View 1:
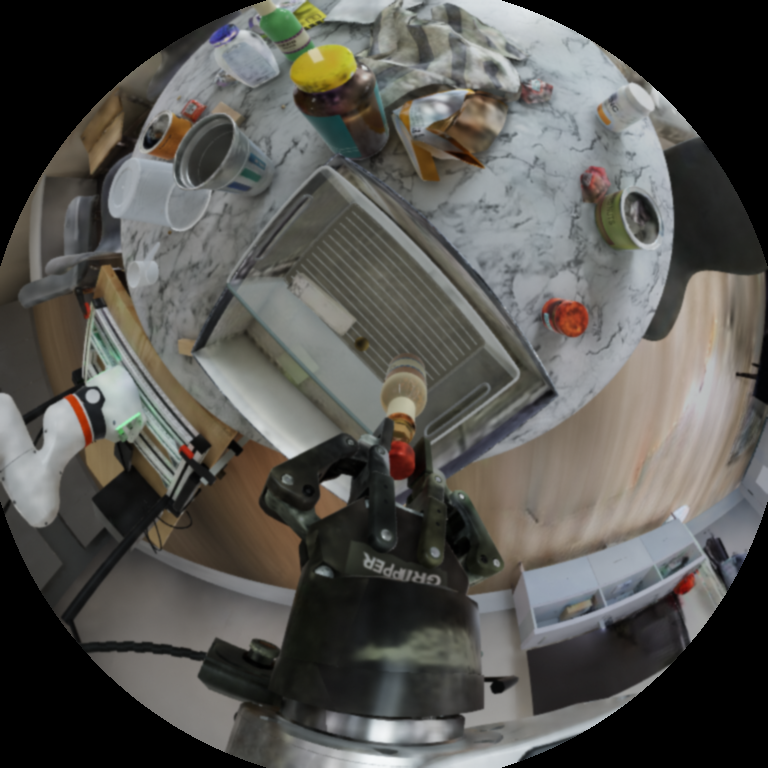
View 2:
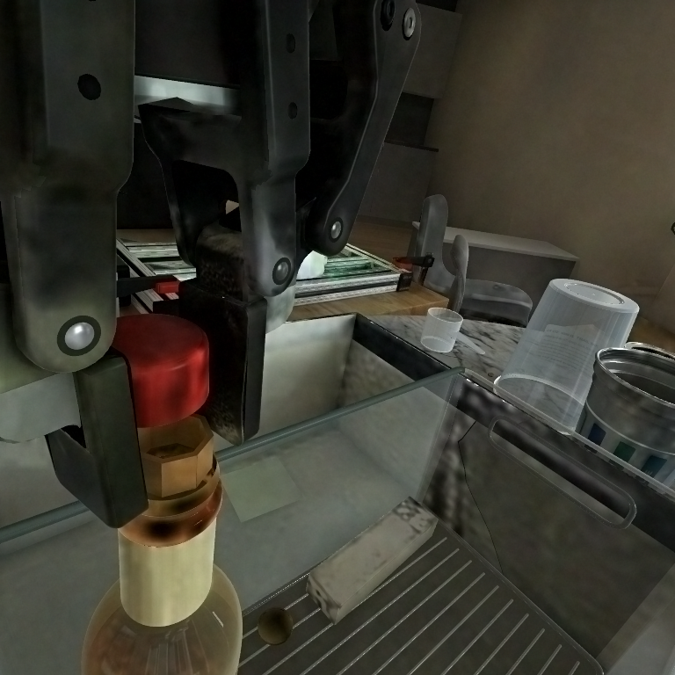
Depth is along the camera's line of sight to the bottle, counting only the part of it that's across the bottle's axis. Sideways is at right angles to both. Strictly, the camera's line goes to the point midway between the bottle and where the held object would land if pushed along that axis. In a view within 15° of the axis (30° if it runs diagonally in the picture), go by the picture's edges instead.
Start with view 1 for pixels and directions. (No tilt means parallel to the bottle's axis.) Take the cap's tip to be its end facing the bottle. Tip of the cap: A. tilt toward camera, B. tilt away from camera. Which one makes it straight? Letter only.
B

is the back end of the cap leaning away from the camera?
yes

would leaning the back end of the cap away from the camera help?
no

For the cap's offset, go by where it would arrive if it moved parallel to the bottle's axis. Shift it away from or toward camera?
Toward

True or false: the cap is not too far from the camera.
False

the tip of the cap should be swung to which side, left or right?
right

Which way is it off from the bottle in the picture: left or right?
Right
